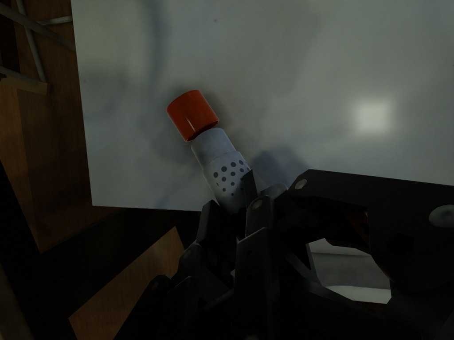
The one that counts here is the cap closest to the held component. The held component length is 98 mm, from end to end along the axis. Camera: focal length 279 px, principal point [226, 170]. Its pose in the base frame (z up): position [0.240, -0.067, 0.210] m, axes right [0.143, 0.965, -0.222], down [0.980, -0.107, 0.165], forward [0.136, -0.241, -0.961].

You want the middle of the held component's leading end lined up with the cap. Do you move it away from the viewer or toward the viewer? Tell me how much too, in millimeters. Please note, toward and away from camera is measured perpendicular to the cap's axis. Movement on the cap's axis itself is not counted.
Unclear from this view: somewhere between 5 mm away and 25 mm away. A closer look or another angle would help.
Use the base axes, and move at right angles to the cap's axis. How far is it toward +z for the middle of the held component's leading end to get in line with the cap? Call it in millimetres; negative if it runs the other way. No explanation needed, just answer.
-9
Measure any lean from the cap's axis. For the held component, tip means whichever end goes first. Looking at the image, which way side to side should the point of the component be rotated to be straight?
Left
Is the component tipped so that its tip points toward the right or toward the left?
Its tip points toward the right.
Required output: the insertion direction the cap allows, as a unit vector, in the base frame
[-0.90, -0.43, 0.00]
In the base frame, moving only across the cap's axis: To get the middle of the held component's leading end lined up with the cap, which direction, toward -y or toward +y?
-y
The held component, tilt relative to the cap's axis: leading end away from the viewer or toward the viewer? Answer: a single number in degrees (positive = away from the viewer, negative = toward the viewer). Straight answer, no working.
21
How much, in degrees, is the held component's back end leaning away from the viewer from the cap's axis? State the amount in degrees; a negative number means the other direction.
-21
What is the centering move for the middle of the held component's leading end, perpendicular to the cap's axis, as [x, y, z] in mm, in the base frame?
[1.0, -2.2, -9.2]
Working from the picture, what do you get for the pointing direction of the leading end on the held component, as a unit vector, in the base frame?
[-0.82, -0.45, -0.36]
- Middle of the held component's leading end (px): [207, 139]
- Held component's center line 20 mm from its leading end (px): [222, 165]
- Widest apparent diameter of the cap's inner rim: 37 px
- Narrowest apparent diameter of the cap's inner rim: 5 px
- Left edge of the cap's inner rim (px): [186, 141]
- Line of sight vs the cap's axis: 82°
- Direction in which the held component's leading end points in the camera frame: [-0.47, -0.81, 0.34]
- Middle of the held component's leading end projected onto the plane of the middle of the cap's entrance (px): [201, 129]
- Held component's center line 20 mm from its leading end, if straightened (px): [224, 166]
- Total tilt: 21°
